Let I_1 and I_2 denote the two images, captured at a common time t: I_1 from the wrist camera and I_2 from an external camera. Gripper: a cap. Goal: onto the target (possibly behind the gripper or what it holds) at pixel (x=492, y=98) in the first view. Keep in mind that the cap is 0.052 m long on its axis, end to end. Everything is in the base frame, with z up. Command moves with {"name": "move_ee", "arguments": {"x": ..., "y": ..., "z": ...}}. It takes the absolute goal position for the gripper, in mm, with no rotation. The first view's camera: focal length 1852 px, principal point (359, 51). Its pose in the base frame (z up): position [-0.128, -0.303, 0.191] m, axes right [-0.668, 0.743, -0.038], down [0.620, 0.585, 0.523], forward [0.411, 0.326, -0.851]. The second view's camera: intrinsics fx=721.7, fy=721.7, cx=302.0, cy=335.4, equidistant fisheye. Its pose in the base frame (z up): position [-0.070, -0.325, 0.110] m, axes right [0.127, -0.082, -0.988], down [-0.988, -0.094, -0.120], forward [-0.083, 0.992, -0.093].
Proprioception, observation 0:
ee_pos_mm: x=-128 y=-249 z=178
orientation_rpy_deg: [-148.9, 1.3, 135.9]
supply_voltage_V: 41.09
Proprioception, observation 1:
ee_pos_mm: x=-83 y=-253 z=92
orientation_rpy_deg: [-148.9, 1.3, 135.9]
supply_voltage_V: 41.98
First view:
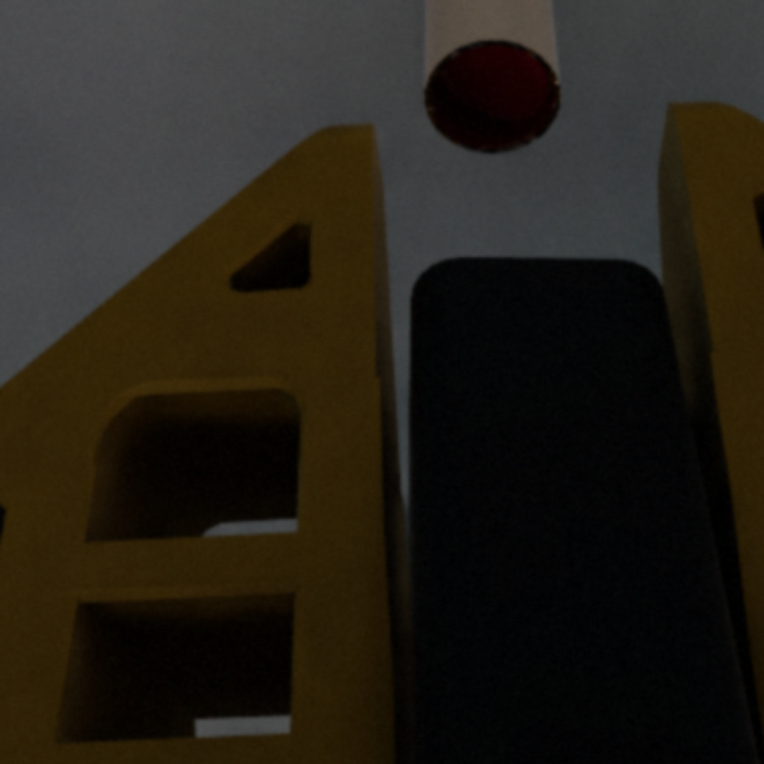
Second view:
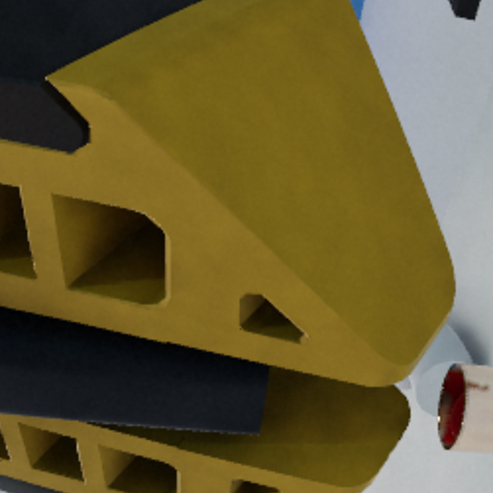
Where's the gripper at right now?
x=-83 y=-253 z=92
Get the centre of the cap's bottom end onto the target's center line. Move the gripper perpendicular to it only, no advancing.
{"name": "move_ee", "arguments": {"x": -86, "y": -259, "z": 92}}
